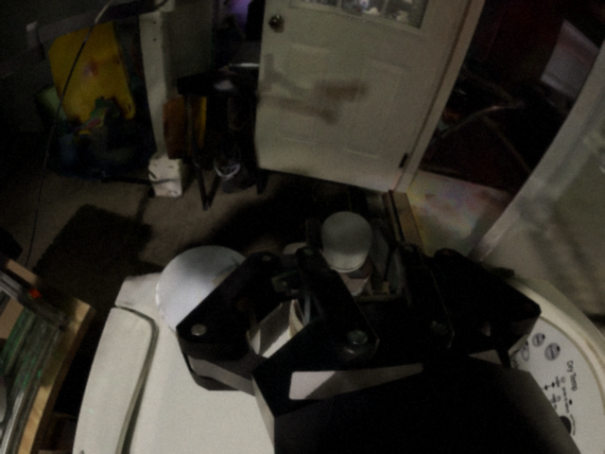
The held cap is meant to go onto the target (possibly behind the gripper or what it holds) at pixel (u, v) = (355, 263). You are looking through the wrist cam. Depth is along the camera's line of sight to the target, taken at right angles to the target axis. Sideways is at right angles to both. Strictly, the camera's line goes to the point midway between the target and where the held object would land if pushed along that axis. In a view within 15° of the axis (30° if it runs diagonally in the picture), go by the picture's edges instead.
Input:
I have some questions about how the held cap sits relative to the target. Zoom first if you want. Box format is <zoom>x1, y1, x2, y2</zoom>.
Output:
<zoom>280, 190, 420, 330</zoom>
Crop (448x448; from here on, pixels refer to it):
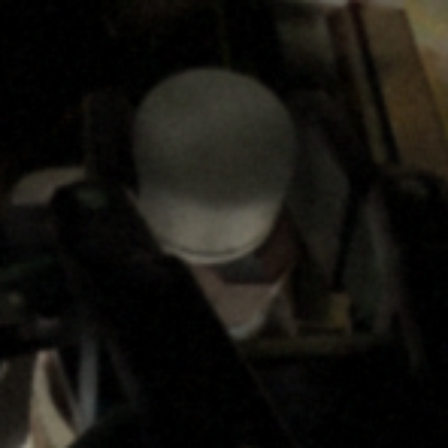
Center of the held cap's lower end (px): (201, 190)
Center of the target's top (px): (241, 233)
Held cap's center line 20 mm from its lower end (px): (219, 135)
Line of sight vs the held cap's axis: 30°
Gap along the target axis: 9.9 mm
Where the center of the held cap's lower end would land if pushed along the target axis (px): (189, 219)
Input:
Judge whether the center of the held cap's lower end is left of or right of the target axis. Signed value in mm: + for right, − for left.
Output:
-10.7
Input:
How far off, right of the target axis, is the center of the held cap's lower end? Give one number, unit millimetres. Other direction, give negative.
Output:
-10.7
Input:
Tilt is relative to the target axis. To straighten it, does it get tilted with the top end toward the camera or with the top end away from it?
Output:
Top away
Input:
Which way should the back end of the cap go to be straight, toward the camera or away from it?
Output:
Away from the camera, by 9°.
